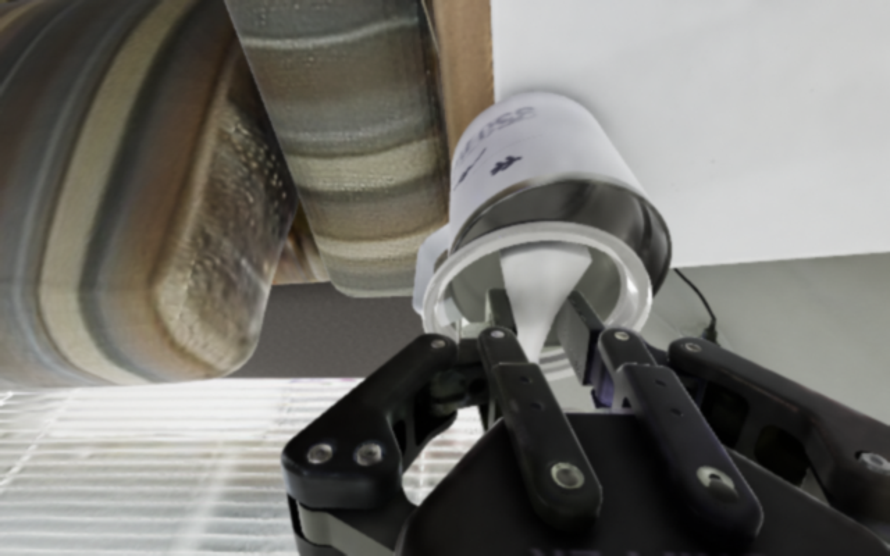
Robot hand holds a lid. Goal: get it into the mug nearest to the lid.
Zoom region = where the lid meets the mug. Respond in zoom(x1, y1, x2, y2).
zoom(190, 20, 720, 550)
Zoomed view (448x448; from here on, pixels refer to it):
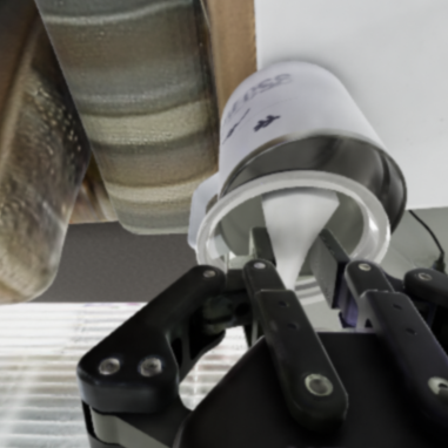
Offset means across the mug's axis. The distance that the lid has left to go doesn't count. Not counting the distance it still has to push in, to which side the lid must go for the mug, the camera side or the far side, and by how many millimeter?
To the camera side, 8.2 mm.
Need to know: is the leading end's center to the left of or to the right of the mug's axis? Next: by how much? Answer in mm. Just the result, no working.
Left, 12.2 mm
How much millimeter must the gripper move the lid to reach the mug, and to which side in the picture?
12.2 mm to the right
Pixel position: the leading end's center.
(287, 237)
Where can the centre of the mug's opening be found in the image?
(308, 218)
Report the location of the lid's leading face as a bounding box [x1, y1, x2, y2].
[203, 167, 375, 287]
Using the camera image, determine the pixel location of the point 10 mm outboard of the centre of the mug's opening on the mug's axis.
(312, 232)
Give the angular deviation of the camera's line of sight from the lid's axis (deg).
47°
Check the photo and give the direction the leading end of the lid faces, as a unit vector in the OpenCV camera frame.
[0.02, -0.68, 0.73]
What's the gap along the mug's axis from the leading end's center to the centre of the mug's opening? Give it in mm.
2.0 mm
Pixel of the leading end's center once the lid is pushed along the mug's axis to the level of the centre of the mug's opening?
(286, 234)
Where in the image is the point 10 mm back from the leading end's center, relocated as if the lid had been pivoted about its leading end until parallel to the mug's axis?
(289, 252)
